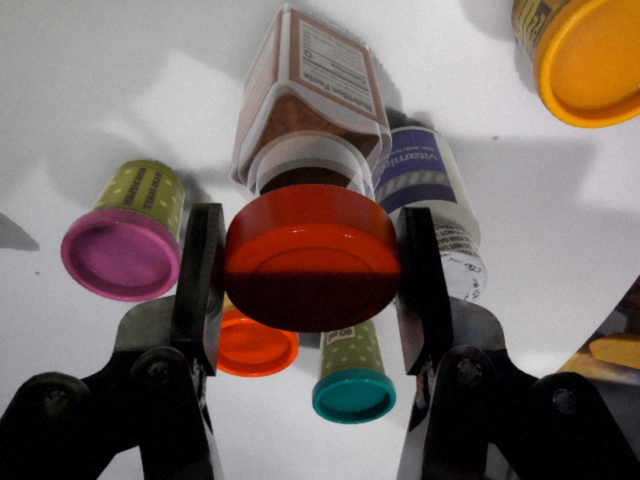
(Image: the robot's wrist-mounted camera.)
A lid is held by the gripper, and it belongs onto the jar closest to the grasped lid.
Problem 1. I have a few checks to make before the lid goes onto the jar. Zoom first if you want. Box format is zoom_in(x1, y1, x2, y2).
zoom_in(160, 50, 470, 360)
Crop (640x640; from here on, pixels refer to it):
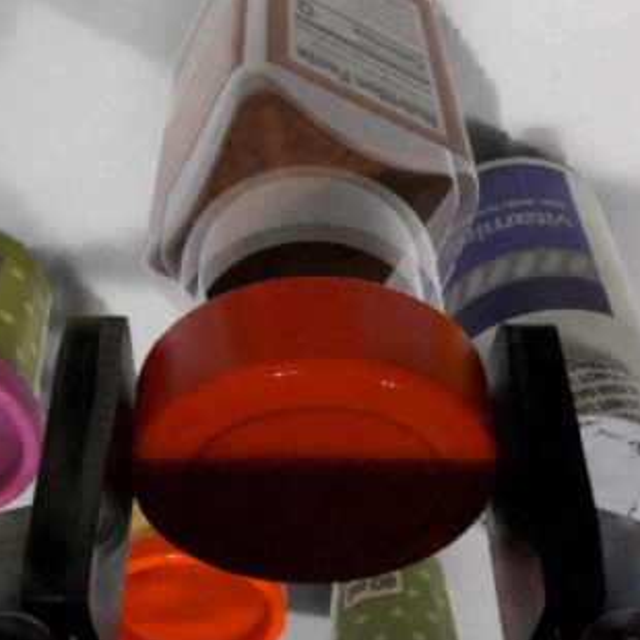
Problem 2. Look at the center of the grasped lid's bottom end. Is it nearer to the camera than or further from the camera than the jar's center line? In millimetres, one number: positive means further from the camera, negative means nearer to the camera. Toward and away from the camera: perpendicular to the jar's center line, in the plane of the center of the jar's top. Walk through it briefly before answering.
Leading end at (312, 403), jar at (310, 340)
Gap along the axis ≈ 16.3 mm
Pushed straight on, it lands at (310, 324)
Its miss has a component of 16.6 px nearer to the camera
Scale that way ≈ 5.63 px/mm
Offset = 16.6 / 5.63 = 2.9 mm
Answer: -2.9
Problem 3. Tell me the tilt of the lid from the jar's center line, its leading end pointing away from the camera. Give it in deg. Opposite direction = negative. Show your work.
If it were straight, the lid would be seen about 42° from end-on
It's seen about 50° from end-on
Its back end leans 50 - 42 = 8° further from the camera, so its leading end points nearer to the camera
Answer: -8
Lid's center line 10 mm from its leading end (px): (314, 466)
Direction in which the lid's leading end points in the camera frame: [-0.03, -0.75, 0.66]
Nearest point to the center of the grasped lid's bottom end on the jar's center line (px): (312, 420)
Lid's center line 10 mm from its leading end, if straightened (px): (314, 459)
